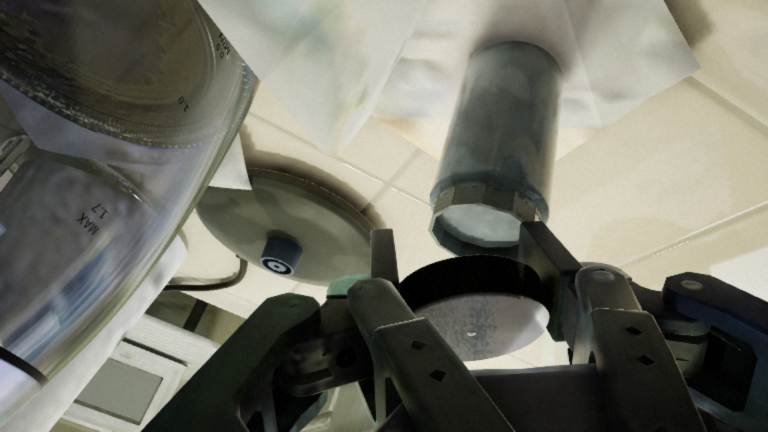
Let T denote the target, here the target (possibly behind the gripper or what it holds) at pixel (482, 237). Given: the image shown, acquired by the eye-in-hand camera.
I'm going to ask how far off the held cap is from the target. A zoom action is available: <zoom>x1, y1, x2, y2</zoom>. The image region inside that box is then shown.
<zoom>310, 100, 620, 410</zoom>
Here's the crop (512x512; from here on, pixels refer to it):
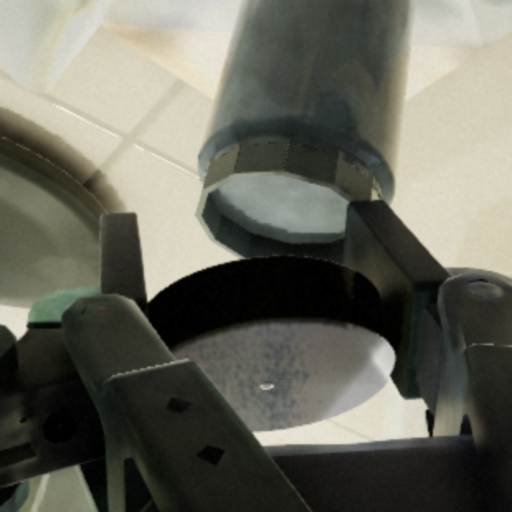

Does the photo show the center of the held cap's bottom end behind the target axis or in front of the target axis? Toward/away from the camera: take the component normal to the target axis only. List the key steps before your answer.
Leading end at (257, 322), target at (284, 226)
Gap along the axis ≈ 28.4 mm
Pushed straight on, it lands at (282, 196)
Its miss has a component of 29.1 px toward the viewer
Scale that way ≈ 2.72 px/mm
Offset = 29.1 / 2.72 = 10.7 mm
Final answer: In front

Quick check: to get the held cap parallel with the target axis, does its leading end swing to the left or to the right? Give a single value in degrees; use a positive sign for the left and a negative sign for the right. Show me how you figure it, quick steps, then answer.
Leading end at (257, 322)
10 mm back along its center line: (265, 372)
If it were straight, that would be at (247, 372)
The difference has a component of 17.9 px to the right
At about 5.83 px/mm, that's 17.9 / 5.83 = 3.1 mm
Its rear end leans asin(3.1 / 10) = 18° that way, so its leading end points to the left
Final answer: -18

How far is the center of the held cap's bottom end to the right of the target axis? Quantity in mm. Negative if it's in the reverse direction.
-1.6

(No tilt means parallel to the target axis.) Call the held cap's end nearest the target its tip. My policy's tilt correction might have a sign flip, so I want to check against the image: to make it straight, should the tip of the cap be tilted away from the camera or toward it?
The tip should be tilted toward the camera.

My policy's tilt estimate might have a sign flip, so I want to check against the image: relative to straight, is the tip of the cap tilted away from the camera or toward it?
The tip is tilted away from the camera.
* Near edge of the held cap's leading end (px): (267, 254)
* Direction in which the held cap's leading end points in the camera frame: [-0.04, -0.79, 0.62]
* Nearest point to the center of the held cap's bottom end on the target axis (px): (261, 348)
